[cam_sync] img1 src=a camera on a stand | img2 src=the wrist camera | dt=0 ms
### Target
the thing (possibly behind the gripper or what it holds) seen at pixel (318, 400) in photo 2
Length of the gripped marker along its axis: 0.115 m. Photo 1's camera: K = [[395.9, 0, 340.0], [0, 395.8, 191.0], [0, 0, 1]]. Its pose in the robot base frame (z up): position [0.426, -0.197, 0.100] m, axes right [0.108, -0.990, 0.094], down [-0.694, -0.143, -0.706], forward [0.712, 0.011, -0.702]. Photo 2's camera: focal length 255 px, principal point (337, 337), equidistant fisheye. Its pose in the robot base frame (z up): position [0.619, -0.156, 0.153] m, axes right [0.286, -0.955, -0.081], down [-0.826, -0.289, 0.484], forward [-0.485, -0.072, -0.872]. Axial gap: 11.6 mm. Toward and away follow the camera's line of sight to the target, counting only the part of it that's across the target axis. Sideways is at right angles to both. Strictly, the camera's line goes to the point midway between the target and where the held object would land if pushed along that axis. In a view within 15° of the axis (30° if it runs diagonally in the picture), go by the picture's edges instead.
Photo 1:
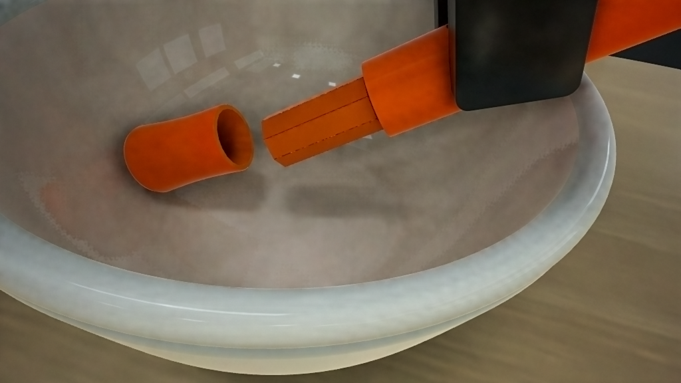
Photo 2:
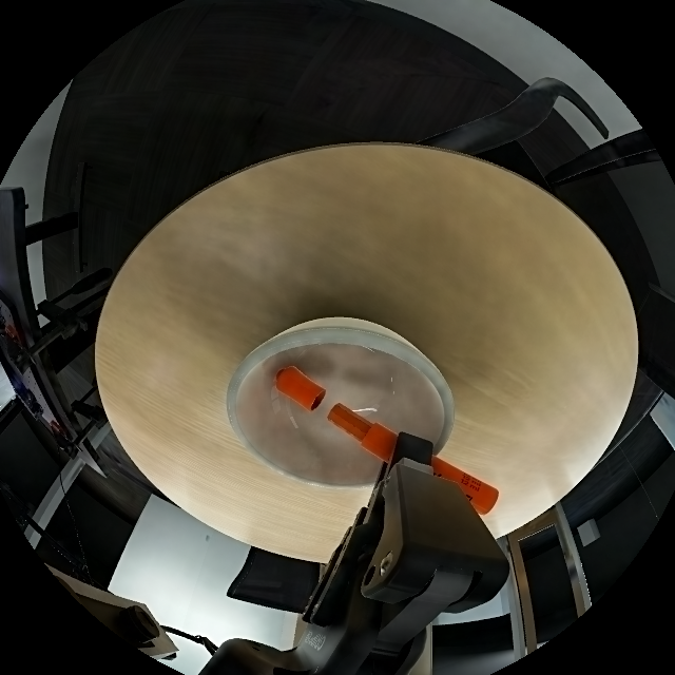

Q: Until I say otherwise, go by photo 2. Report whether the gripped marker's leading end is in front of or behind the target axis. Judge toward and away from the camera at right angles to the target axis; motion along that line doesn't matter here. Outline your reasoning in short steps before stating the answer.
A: Photo 2: leading end at (333, 411), target at (318, 400)
Photo 1: leading end at (276, 141), target at (235, 137)
Let g be the gap along the axis, d the offset away from photo 2's camera, and s the offset downward in photo 2
s ≈ 0.1 mm
In photo 2 it looks 12.2 mm out along the axis: 0.97 g + 0.26 d = 12.2
In photo 1 it looks 3.6 mm across the axis (down is positive): 0.96 d - 0.29 s = 3.6
Solving: g = 11.6 mm, d = 3.8 mm
So: Behind
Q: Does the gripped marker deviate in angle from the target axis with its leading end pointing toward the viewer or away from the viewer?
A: Away
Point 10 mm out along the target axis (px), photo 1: (268, 128)
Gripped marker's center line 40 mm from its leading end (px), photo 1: (432, 77)
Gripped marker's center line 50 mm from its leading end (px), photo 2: (400, 453)
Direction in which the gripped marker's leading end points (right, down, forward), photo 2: [-0.79, -0.43, 0.44]
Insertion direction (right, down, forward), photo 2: [-0.82, -0.47, 0.32]
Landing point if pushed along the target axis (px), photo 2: (319, 401)
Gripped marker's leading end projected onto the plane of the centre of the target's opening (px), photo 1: (237, 151)
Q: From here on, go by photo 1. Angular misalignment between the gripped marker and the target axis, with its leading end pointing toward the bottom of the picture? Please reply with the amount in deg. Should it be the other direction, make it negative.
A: 7
